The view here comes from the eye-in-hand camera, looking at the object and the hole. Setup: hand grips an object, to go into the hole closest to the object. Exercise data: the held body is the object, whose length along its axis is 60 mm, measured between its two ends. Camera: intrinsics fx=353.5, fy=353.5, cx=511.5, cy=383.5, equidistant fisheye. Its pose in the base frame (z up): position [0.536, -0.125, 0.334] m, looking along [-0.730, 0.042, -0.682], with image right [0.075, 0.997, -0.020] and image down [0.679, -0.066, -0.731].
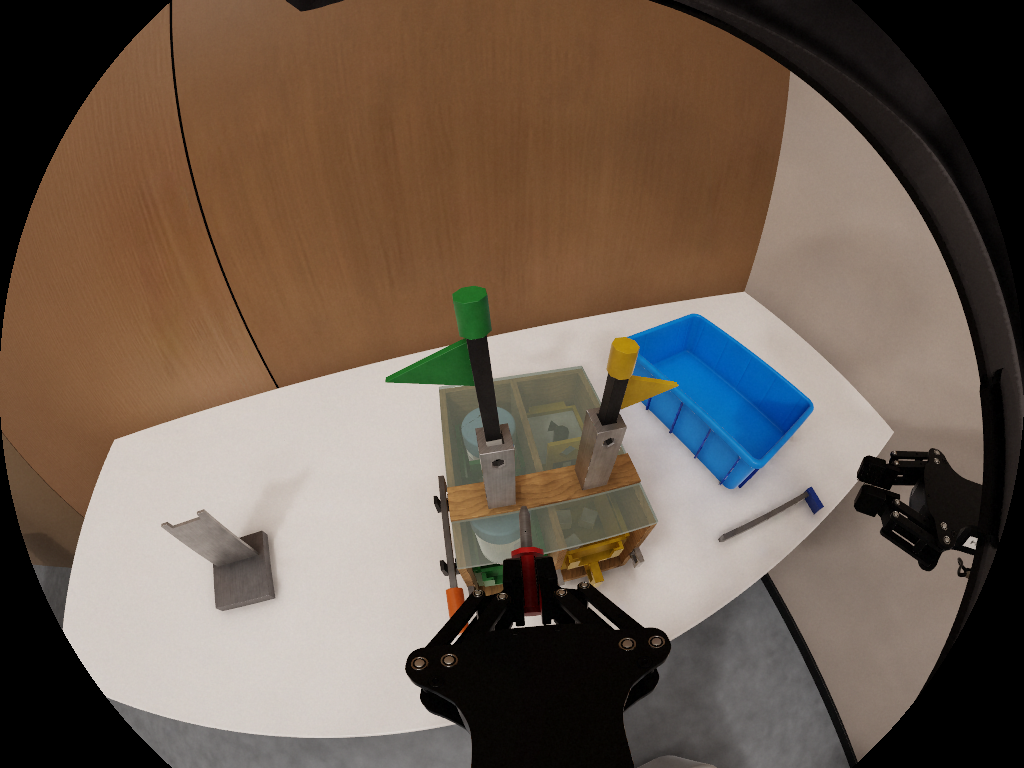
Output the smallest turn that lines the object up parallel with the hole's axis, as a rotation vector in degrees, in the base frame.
[0, 1, 9]
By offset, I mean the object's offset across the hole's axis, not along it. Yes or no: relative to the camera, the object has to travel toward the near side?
Yes
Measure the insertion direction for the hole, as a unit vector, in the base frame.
[-0.99, -0.12, 0.00]
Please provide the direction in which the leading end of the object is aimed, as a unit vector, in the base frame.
[-1.00, 0.03, -0.01]
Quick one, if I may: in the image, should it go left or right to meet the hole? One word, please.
left
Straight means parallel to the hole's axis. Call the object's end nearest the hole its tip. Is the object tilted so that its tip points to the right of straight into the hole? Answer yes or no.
yes
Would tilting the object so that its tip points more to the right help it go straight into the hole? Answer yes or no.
no
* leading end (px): (523, 506)
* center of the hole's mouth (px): (498, 463)
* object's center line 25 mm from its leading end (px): (526, 548)
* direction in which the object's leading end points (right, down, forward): [-0.04, -0.67, 0.74]
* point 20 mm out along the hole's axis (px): (504, 492)
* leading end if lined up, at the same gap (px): (507, 508)
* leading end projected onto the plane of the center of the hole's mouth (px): (512, 462)
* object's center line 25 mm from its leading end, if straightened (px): (534, 548)
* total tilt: 9 degrees
